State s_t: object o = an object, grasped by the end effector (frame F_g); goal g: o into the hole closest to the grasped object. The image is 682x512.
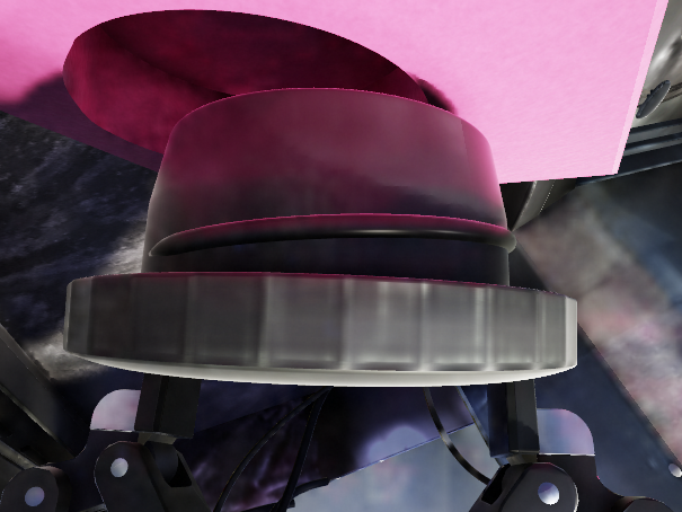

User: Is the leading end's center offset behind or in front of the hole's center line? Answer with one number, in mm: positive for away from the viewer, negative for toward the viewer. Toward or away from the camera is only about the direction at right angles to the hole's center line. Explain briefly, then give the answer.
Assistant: Leading end at [331, 160], hole at [254, 120]
Gap along the axis ≈ 8.6 mm
Pushed straight in, it lands at [333, 121]
Its miss has a component of 6.2 px toward the viewer
Scale that way ≈ 1.91 px/mm
Offset = 6.2 / 1.91 = 3.2 mm
=> -3.2

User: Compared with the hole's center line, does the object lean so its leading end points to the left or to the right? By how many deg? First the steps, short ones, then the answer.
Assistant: Leading end at [331, 160]
30 mm back along its center line: [326, 304]
If it were straight, that would be at [325, 304]
The difference has a component of 0.9 px to the right
At about 4.93 px/mm, that's 0.9 / 4.93 = 0.2 mm
Its back end leans asin(0.2 / 30) = 0° that way
=> 0°

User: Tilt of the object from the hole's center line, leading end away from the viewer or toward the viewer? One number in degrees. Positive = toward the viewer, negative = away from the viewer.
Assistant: -1

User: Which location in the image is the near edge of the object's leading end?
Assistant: [353, 86]

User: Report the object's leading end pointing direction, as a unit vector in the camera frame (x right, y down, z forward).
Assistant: [0.03, -0.99, 0.12]

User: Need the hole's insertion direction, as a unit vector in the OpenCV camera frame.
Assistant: [0.04, -0.99, 0.11]
